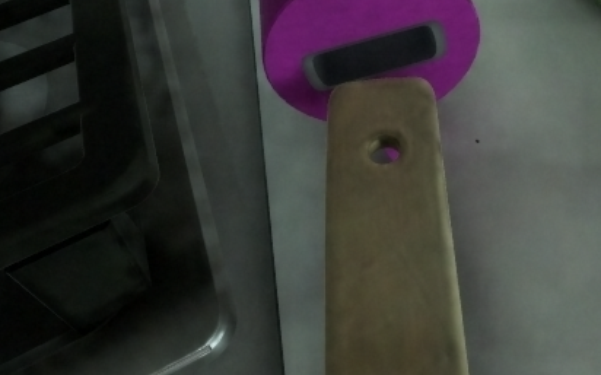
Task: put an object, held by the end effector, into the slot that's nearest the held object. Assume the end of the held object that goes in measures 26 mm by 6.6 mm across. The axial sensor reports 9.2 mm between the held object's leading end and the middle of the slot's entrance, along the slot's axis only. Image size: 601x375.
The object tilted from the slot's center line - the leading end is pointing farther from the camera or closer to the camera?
closer
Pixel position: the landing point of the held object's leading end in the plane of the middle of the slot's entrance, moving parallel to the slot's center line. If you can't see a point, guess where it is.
(375, 56)
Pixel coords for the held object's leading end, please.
(381, 83)
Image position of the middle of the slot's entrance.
(376, 56)
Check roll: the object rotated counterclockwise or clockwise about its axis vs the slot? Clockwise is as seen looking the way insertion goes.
clockwise
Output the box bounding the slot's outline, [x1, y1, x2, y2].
[308, 23, 438, 88]
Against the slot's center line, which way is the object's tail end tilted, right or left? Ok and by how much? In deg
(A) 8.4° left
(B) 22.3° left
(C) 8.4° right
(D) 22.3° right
A
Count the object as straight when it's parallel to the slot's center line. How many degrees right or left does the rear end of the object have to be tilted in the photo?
8.4° right.
